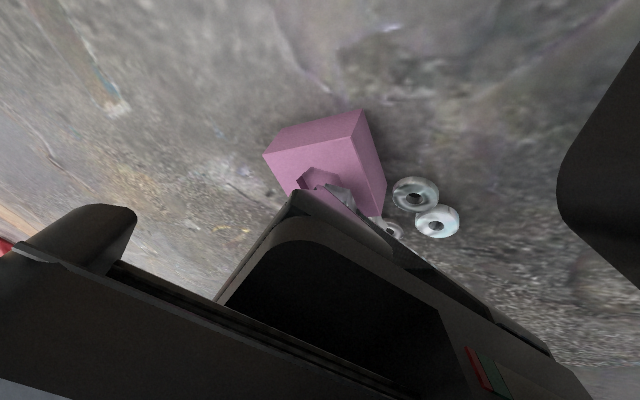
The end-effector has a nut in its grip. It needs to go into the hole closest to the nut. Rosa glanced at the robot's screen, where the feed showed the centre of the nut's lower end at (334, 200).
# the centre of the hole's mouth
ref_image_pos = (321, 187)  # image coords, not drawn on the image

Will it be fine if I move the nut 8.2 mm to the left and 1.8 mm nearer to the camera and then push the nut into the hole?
Not yet. Tilt the nut's tail end 5° further from the camera, pivoting on its leading end. Then make that move, and guide it straight in.
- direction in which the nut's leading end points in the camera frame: [0.25, -0.64, 0.73]
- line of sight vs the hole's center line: 46°
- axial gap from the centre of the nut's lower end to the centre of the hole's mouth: 2.7 mm
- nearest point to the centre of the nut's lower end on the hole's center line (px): (319, 191)
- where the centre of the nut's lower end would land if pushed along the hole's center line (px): (336, 196)
